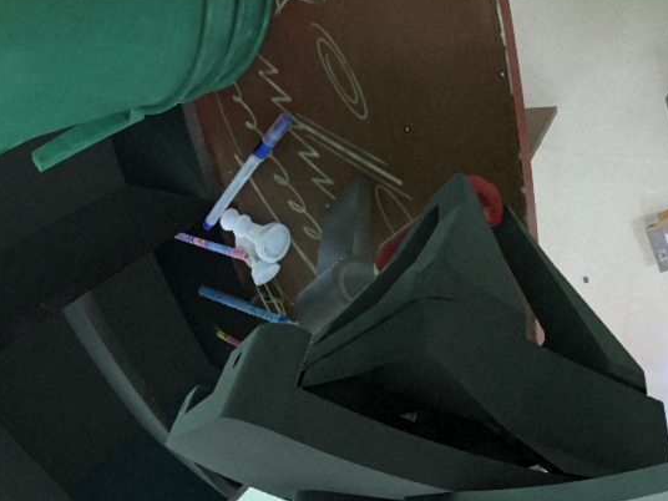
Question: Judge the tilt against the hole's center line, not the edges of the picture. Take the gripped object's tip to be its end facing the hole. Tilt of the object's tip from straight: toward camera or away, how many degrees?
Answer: Away, 3°

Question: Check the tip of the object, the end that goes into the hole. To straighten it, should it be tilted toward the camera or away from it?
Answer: Toward the camera

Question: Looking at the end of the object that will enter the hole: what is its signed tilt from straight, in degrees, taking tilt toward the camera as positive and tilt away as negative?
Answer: -3°

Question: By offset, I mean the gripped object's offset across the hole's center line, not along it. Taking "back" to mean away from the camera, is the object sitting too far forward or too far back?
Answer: too far forward
